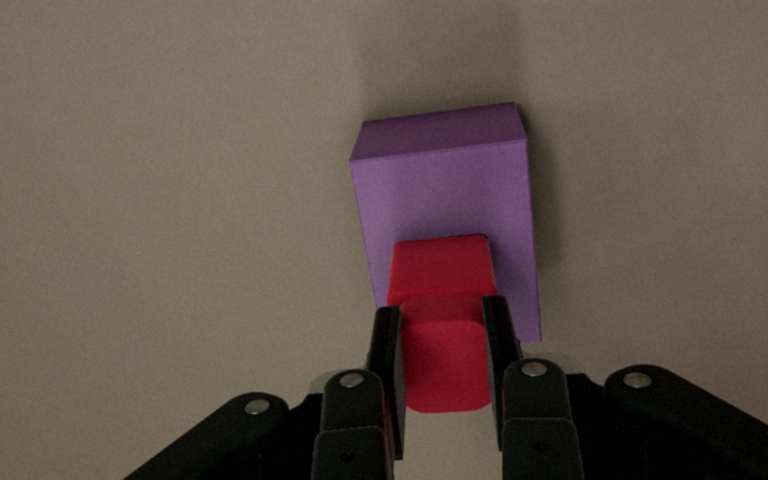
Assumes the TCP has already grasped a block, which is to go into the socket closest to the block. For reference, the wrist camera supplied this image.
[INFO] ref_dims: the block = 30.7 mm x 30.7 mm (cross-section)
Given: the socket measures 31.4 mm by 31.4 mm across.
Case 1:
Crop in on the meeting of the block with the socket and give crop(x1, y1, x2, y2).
crop(290, 140, 600, 450)
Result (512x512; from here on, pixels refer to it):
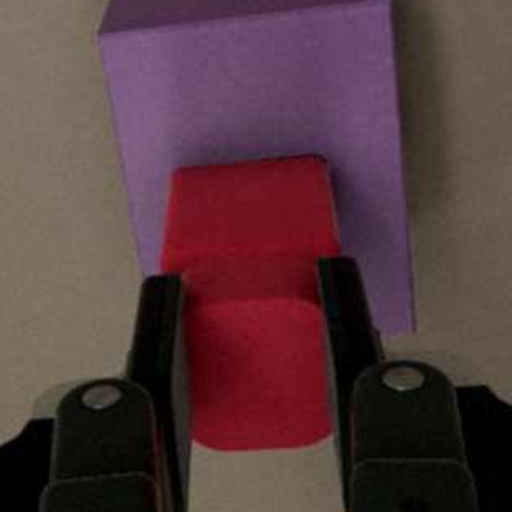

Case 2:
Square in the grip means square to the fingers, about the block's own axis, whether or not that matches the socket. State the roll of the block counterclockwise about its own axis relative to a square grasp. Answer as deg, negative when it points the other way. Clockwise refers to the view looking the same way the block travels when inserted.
0

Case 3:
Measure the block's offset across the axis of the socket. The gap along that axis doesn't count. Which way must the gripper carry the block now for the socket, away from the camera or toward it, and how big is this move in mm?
Away from the camera, 1.6 mm.

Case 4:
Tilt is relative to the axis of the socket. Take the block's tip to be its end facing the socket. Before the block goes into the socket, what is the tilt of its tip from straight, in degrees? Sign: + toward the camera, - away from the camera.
-5°

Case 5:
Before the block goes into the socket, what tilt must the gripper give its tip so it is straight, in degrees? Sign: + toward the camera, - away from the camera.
+5°

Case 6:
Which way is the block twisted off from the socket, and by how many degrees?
Clockwise, 2°

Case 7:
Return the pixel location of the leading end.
(253, 233)

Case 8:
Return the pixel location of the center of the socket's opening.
(255, 231)

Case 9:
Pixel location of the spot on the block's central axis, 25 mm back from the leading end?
(254, 290)

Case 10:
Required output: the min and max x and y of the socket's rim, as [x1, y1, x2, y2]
[166, 152, 341, 304]

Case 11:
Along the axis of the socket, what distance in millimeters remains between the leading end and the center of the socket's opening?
3.8 mm

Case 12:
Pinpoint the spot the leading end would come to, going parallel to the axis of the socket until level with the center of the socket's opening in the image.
(253, 224)
